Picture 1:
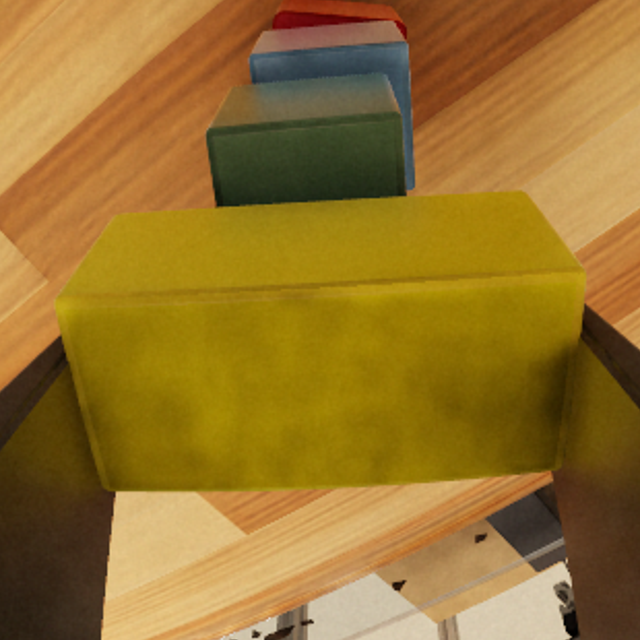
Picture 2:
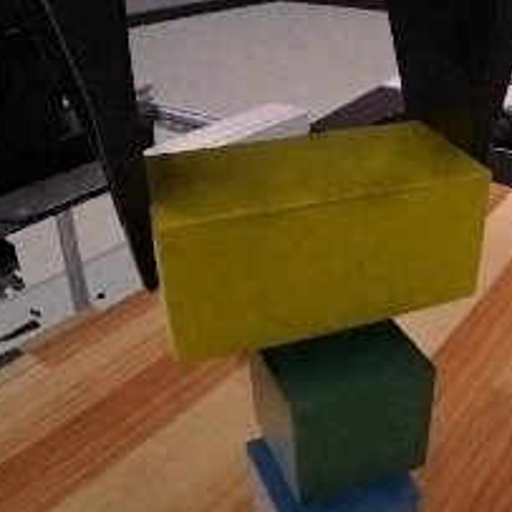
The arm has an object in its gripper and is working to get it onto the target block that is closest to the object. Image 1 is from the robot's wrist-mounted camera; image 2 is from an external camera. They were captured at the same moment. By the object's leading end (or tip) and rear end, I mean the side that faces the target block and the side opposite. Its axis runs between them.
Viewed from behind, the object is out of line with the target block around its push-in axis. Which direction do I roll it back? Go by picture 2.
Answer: Counterclockwise
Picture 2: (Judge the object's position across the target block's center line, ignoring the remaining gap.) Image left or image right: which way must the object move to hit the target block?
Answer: Image right
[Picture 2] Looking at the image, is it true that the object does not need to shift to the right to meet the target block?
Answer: No
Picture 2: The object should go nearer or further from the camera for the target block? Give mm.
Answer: Nearer, 8.5 mm.
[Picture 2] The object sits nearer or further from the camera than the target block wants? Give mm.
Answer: Further, 8.5 mm.
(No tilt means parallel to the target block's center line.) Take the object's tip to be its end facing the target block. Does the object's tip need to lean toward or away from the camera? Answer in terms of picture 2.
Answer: It needs to lean toward the camera.
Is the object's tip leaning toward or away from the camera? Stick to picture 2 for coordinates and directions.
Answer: It's leaning away from the camera.
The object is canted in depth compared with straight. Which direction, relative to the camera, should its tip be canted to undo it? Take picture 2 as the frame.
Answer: Toward the camera
